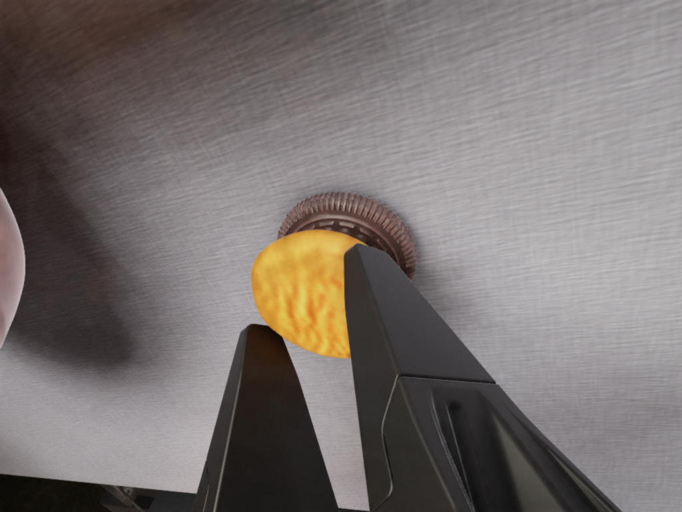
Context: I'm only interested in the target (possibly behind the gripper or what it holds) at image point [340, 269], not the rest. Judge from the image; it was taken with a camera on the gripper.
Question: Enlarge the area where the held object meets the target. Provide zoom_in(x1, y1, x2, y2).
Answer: zoom_in(220, 140, 440, 360)
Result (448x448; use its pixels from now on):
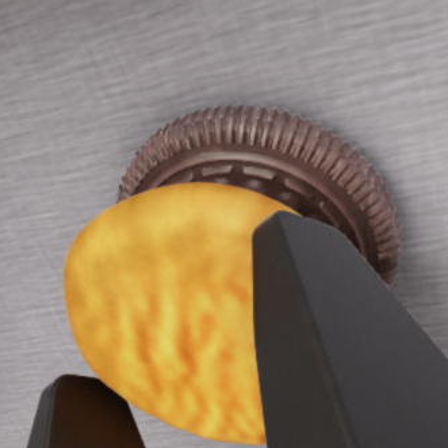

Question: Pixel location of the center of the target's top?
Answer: (244, 263)

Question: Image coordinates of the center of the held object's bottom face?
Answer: (228, 311)

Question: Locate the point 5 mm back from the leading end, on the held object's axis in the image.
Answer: (218, 337)

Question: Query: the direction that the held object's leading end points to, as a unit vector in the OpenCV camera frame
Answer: [0.26, -0.62, 0.74]

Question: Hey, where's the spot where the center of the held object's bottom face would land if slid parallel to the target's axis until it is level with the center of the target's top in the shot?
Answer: (254, 239)

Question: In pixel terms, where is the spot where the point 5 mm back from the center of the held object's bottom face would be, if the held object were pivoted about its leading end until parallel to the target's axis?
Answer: (218, 337)

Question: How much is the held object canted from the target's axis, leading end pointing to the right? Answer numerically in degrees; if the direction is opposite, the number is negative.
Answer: 1

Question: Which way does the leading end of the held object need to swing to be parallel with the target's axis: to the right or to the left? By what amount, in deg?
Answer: Left, 1 degree

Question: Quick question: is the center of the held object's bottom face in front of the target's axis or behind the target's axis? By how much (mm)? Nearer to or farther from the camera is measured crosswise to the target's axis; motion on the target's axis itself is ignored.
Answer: In front, 5.1 mm

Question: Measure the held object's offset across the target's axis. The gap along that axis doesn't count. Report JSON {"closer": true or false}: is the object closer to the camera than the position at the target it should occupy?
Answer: {"closer": true}
